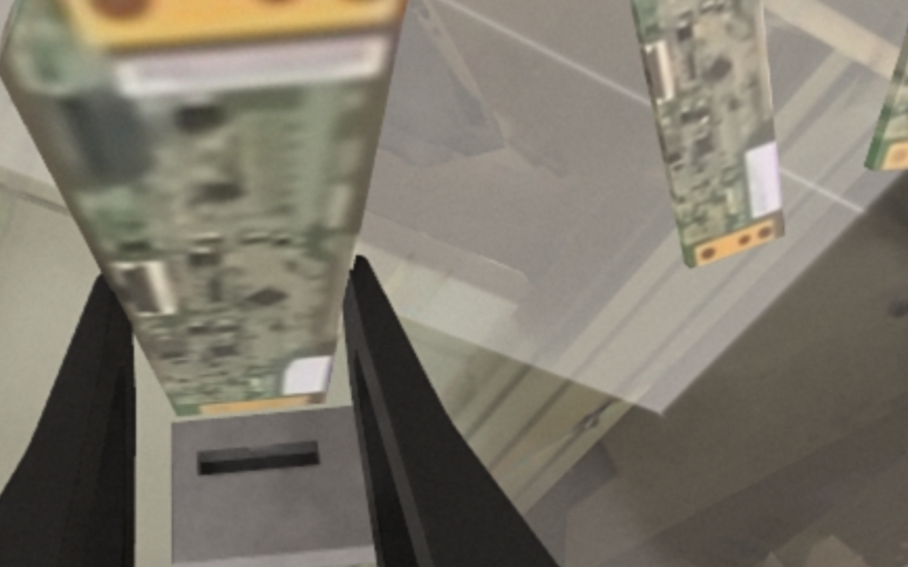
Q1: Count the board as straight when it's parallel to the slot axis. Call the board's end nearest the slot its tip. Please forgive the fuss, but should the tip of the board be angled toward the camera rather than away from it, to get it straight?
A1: Yes

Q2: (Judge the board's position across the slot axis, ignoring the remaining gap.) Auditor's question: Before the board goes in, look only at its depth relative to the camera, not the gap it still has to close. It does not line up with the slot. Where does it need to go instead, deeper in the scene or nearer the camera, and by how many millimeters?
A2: Deeper in the scene, 11 mm
